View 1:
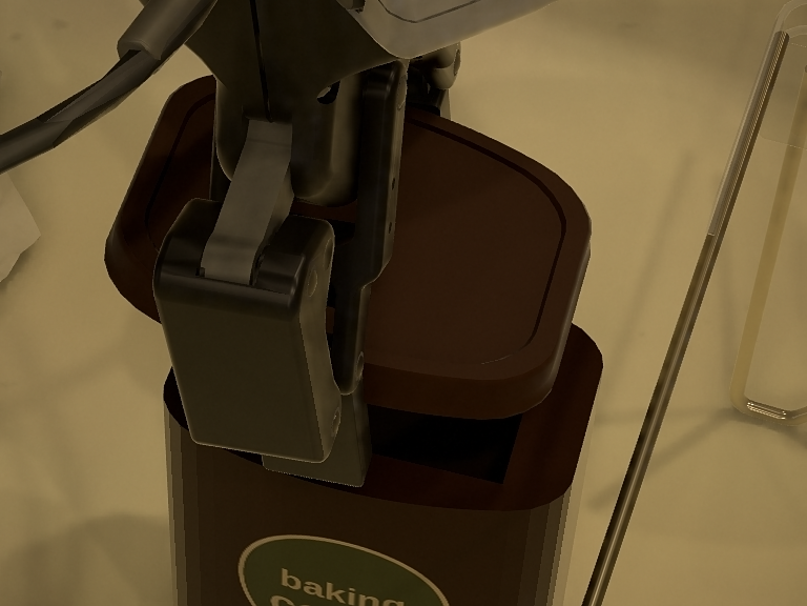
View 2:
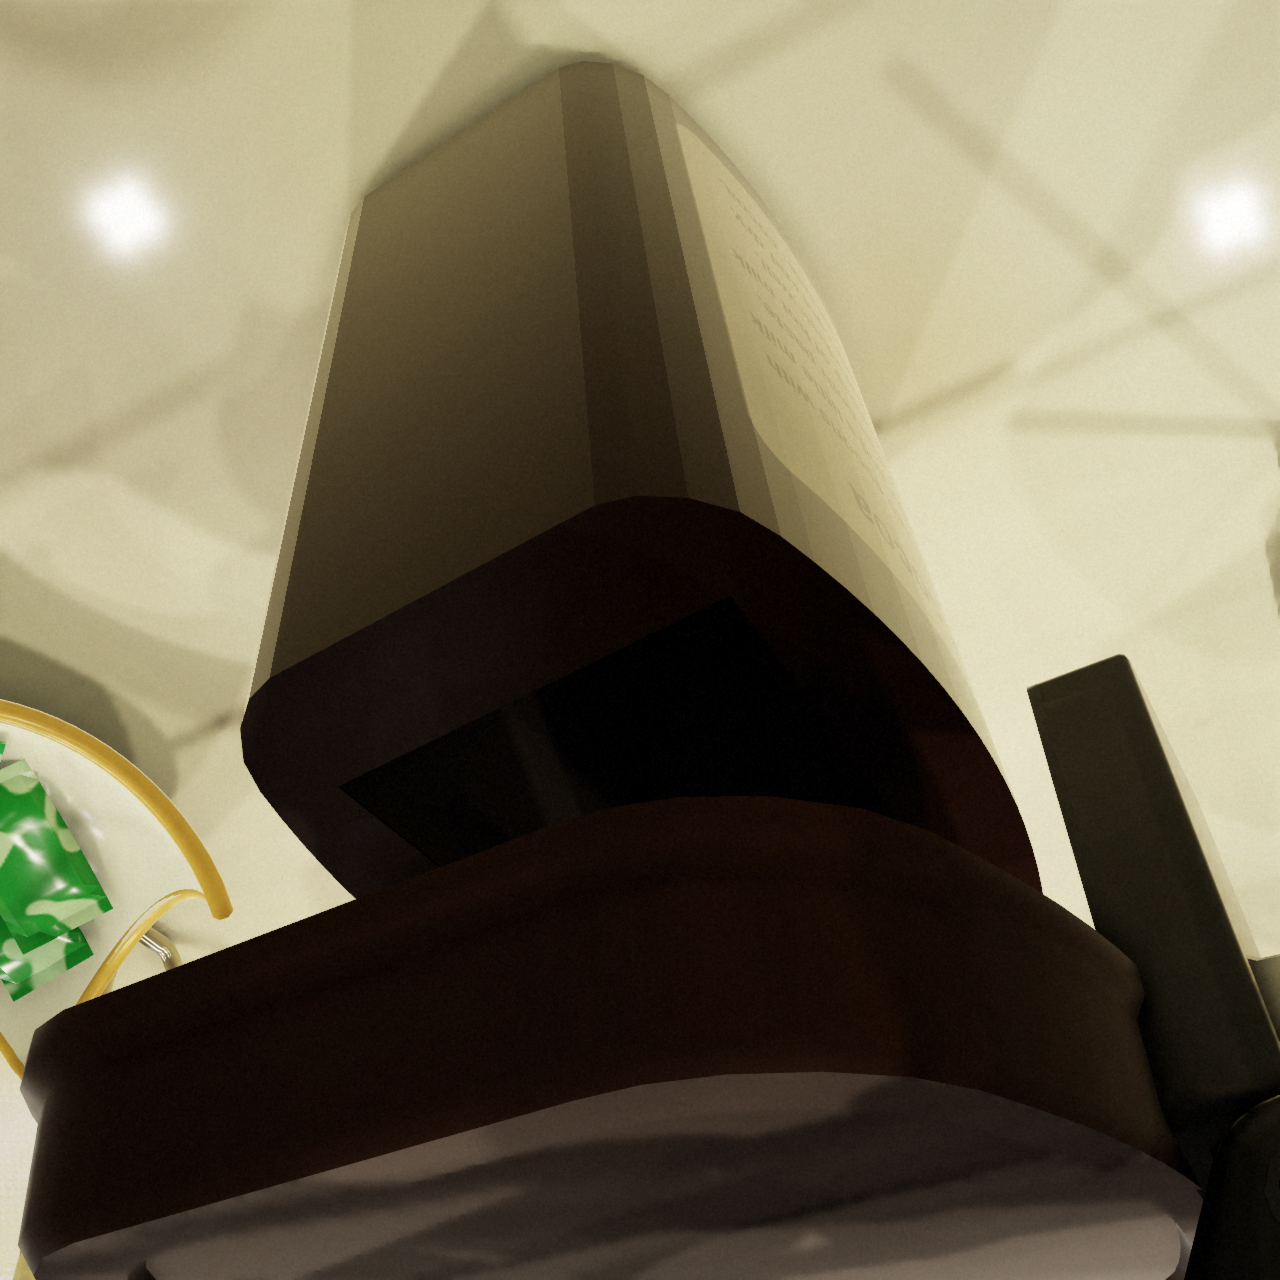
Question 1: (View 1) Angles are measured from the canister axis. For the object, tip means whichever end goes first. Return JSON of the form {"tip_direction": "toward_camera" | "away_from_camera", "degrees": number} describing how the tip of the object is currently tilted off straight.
{"tip_direction": "away_from_camera", "degrees": 5}
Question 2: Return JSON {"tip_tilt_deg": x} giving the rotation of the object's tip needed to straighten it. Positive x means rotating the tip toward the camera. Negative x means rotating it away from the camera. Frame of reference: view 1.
{"tip_tilt_deg": 5}
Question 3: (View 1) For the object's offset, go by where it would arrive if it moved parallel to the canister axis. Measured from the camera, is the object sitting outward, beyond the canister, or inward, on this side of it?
Outward
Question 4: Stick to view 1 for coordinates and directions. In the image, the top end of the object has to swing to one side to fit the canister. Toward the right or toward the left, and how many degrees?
Toward the left, 6°
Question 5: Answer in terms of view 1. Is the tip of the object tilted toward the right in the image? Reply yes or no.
no
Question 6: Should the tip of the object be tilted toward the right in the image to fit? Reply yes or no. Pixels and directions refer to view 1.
yes
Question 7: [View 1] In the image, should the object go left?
No
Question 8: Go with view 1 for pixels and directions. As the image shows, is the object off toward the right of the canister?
No
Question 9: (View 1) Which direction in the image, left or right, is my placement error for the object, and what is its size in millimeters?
Left, 8.9 mm
